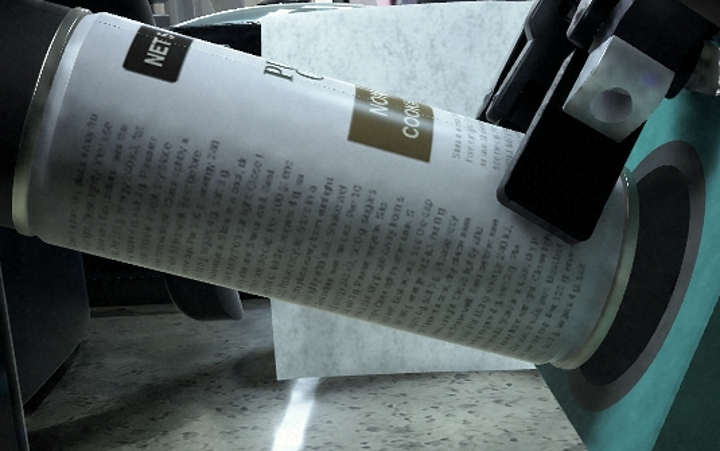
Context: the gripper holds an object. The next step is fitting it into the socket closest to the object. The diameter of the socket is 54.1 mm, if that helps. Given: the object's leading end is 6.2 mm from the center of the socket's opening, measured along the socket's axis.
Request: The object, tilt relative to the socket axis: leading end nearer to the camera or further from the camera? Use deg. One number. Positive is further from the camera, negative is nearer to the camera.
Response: +1
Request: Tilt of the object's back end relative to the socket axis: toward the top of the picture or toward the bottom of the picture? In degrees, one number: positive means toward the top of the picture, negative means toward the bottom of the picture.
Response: -4
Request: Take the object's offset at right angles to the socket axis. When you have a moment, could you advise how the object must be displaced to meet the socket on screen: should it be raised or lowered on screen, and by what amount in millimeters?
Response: Raised, 1.2 mm
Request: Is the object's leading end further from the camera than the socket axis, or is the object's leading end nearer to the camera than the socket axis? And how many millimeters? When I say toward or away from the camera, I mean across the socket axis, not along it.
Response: 8.6 mm further
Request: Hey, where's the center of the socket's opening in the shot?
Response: (628, 274)
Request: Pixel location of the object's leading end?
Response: (591, 266)
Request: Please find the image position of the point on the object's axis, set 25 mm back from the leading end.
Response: (494, 240)
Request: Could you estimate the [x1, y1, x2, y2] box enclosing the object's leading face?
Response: [550, 165, 640, 370]
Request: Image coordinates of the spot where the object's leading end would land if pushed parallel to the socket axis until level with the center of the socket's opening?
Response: (614, 274)
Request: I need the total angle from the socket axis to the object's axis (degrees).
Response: 4
